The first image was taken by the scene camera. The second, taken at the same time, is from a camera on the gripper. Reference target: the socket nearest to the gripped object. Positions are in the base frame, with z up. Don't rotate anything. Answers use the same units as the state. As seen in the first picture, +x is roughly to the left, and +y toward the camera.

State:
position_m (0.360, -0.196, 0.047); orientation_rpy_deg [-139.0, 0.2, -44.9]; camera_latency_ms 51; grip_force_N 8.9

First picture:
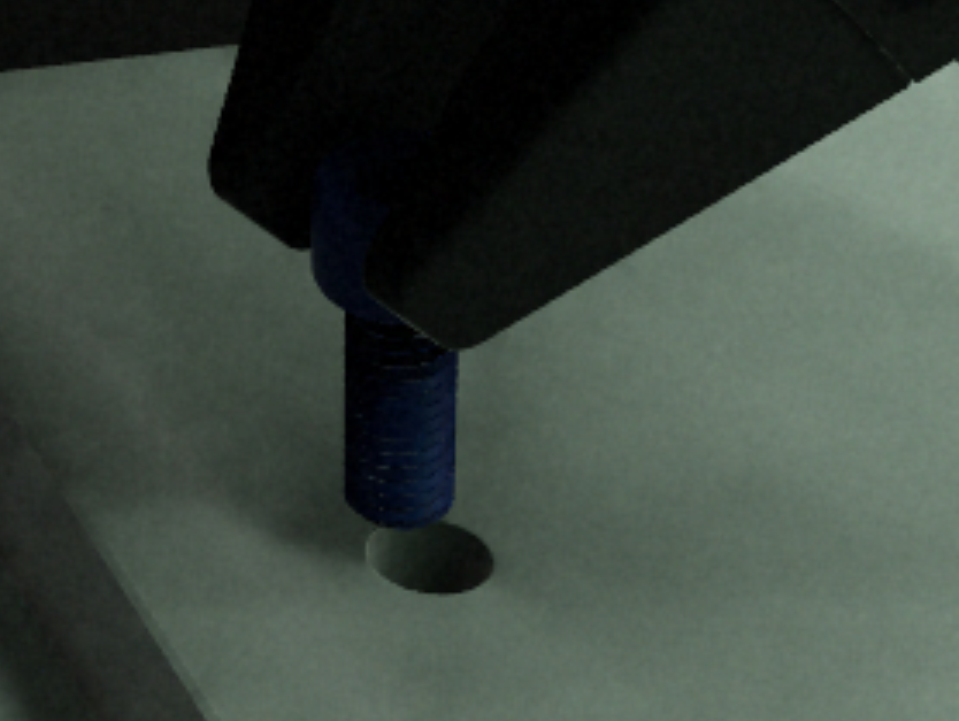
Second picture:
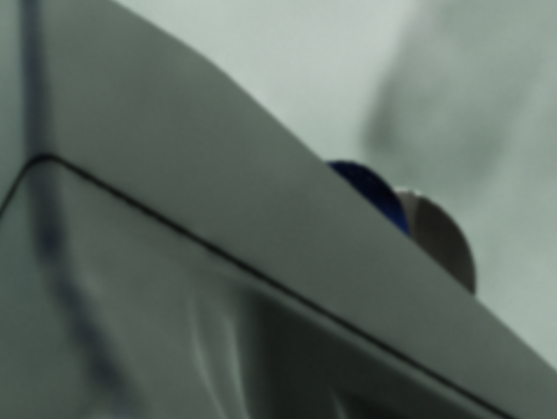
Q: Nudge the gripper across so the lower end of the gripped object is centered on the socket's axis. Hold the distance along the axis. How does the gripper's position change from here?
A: (-0.003, -0.001, 0.000)
